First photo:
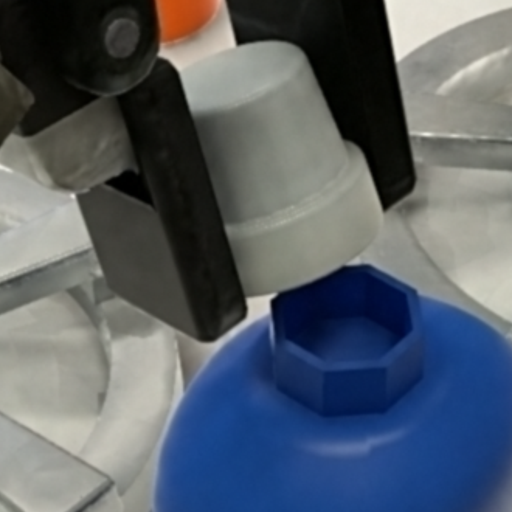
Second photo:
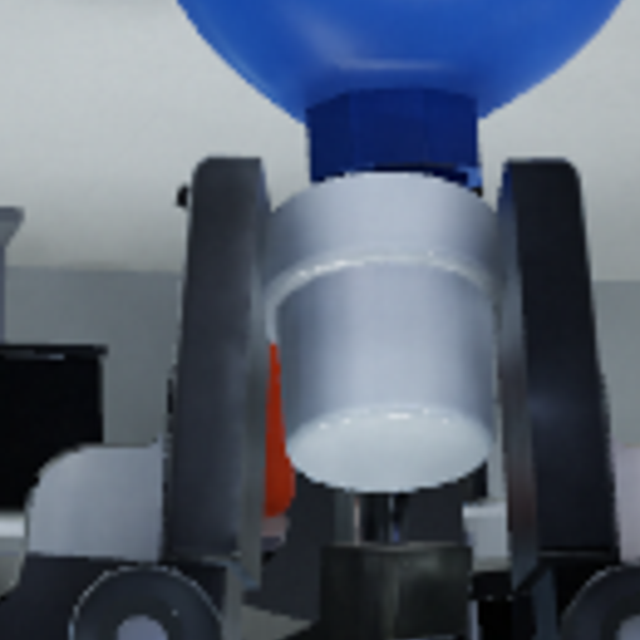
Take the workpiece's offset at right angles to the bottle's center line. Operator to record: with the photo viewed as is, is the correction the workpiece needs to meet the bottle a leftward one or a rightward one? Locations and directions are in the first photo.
Rightward
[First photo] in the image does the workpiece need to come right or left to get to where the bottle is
right
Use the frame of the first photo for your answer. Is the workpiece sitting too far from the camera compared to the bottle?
Yes
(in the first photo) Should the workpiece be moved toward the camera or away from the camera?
toward the camera
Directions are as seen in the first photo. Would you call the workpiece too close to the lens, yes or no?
No
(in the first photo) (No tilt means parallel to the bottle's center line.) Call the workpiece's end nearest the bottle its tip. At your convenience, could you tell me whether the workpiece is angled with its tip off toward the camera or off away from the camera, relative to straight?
Toward
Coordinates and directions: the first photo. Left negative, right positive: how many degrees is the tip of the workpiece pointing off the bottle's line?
16°
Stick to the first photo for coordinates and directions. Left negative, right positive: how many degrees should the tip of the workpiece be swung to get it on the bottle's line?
-16°
